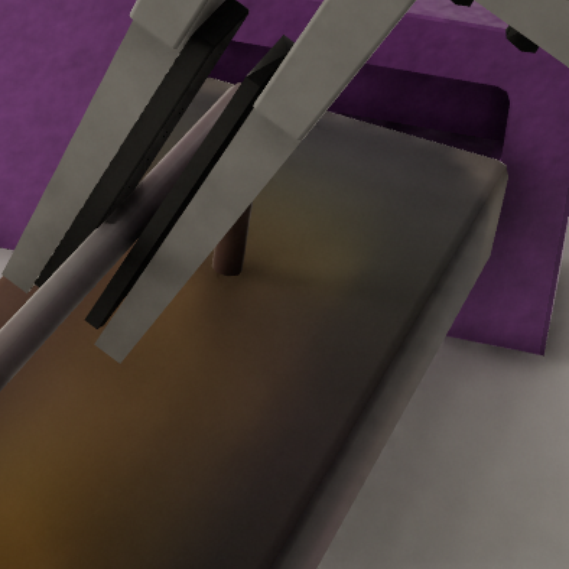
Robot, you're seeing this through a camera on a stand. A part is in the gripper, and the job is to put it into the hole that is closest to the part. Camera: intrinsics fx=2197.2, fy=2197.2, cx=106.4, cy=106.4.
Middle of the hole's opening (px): (333, 114)
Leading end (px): (343, 164)
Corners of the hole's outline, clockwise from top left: (172, 30), (512, 88), (495, 199), (166, 138)
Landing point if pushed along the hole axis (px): (349, 150)
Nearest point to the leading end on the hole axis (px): (328, 128)
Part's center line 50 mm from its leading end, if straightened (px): (284, 326)

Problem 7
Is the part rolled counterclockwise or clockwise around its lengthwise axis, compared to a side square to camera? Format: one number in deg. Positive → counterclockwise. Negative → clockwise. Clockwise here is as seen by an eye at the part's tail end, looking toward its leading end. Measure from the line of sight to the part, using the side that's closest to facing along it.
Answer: 23

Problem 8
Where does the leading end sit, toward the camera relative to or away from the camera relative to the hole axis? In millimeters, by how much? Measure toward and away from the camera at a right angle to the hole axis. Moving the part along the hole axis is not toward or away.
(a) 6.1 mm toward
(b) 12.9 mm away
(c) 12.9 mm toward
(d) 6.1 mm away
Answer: d

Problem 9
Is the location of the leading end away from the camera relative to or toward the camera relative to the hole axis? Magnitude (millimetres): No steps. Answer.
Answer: Away, 6.1 mm

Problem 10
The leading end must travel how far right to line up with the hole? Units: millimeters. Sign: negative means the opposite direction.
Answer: -4.8

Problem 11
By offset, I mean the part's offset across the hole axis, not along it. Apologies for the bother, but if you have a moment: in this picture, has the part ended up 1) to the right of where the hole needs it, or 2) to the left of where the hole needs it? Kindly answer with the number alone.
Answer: 1

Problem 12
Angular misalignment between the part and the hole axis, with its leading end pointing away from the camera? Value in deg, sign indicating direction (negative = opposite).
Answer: 6

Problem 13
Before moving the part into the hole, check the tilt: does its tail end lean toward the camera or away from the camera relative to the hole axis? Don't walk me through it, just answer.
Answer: Toward

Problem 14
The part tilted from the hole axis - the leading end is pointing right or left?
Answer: Right

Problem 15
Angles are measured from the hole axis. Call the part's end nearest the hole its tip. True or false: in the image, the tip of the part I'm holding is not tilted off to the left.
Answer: True

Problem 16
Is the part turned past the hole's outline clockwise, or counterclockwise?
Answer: clockwise

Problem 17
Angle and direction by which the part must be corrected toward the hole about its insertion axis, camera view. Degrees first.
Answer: 3° counterclockwise
